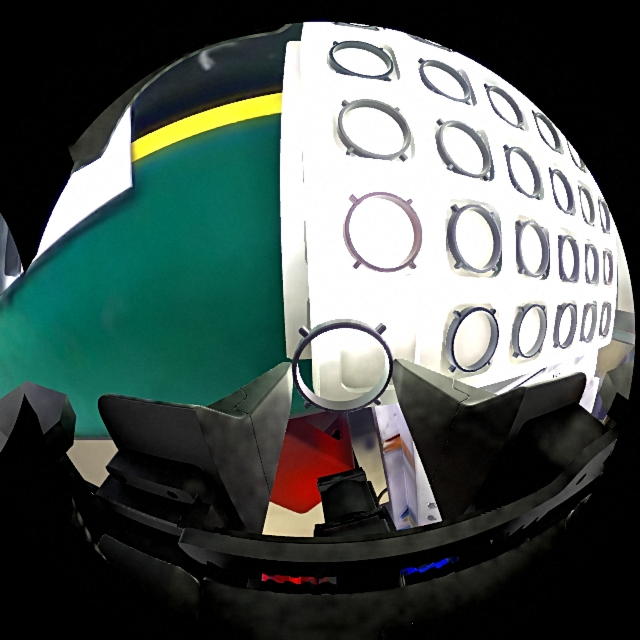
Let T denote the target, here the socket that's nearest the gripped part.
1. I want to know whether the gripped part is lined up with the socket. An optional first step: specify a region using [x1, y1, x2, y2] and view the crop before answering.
[190, 210, 540, 560]
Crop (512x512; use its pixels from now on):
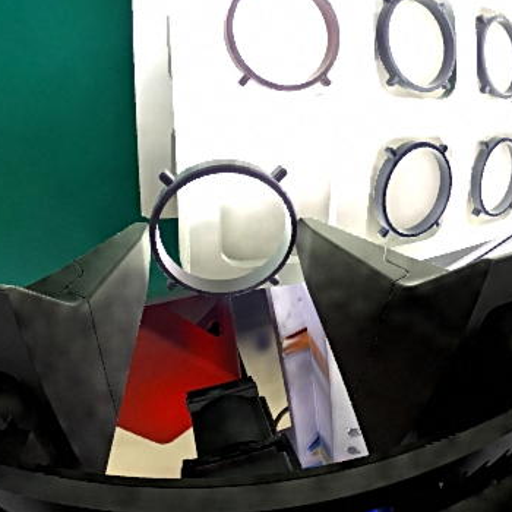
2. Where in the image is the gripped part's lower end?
(222, 226)
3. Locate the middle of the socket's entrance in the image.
(281, 204)
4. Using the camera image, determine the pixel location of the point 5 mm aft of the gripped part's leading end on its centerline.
(224, 234)
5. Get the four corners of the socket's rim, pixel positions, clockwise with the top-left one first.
(217, 139), (341, 137), (331, 258), (217, 270)
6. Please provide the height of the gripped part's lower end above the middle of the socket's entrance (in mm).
22.0 mm
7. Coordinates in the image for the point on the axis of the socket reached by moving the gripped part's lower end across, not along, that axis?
(303, 222)
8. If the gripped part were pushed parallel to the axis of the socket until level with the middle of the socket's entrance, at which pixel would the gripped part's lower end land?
(211, 207)
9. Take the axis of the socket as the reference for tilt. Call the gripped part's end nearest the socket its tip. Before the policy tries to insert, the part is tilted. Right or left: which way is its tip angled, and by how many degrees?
Right, 5.9 degrees
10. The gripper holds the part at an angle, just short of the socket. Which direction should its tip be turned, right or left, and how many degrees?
Left, 5.9 degrees
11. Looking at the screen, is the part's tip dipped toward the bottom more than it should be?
No
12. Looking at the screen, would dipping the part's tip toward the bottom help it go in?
Yes
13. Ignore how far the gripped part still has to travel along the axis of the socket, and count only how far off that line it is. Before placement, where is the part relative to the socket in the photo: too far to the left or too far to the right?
It's too far to the left.
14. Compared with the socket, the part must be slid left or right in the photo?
Right
